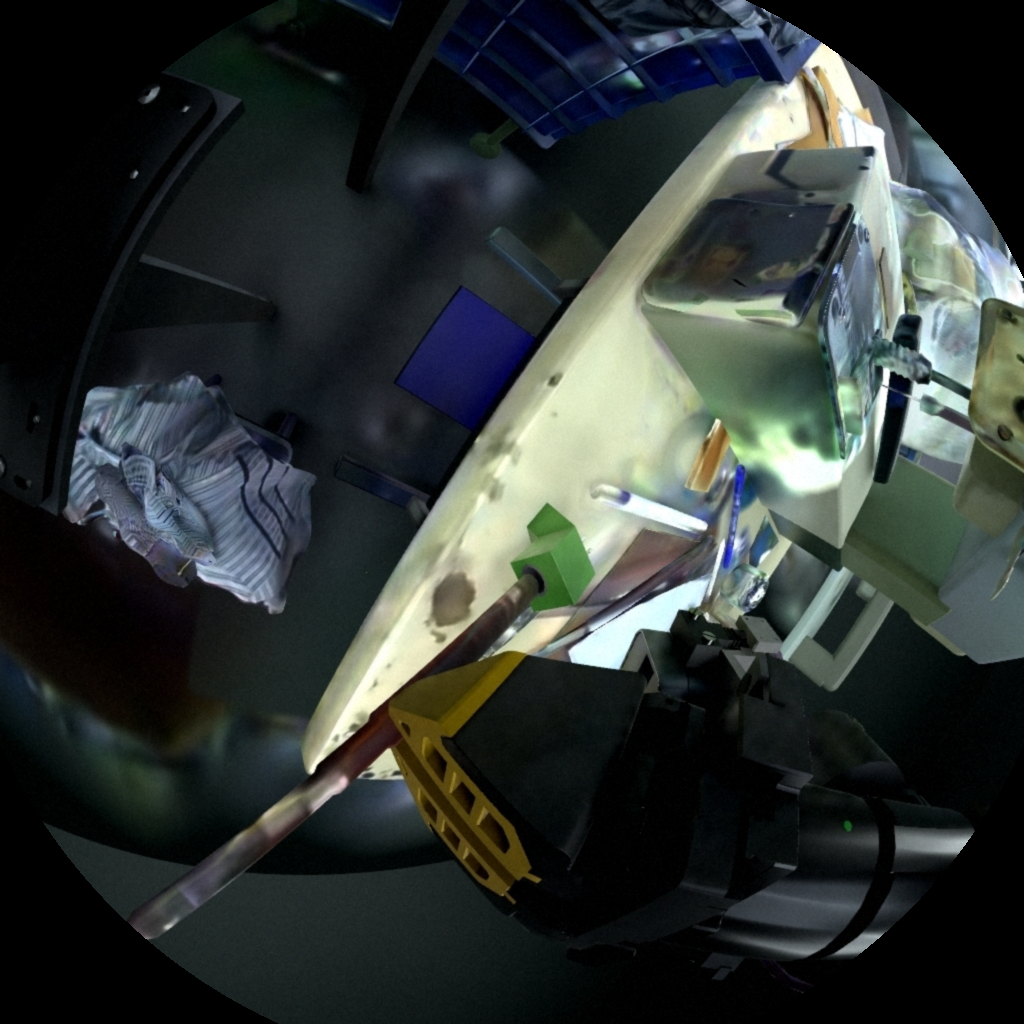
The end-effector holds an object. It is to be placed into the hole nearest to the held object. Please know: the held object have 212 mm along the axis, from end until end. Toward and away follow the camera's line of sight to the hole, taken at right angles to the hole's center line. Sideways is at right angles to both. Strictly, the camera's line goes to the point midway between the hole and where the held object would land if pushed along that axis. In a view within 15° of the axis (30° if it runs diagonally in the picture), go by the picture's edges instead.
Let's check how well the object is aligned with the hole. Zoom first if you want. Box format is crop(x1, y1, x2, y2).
crop(470, 540, 570, 640)
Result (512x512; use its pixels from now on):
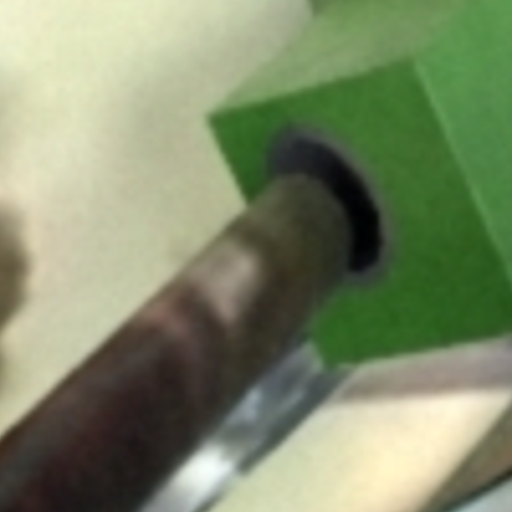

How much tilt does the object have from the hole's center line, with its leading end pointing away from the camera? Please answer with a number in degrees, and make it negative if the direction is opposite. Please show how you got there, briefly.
If it were straight, the object would be seen about 39° from end-on
It's seen about 33° from end-on
Its rear end leans 39 - 33 = 6° nearer to the camera, so its leading end points further from the camera
Final answer: 6

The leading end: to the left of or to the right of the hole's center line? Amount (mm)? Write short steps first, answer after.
Leading end at [322, 218], hole at [329, 207]
Gap along the axis ≈ 2.2 mm
Pushed straight in, it lands at [331, 207]
Its miss has a component of 1.9 px to the right
Scale that way ≈ 9.85 px/mm
Offset = 1.9 / 9.85 = 0.2 mm
Final answer: Right, 0.2 mm
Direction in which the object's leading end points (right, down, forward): [0.43, -0.24, 0.87]
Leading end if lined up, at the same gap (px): [320, 217]
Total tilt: 6 deg
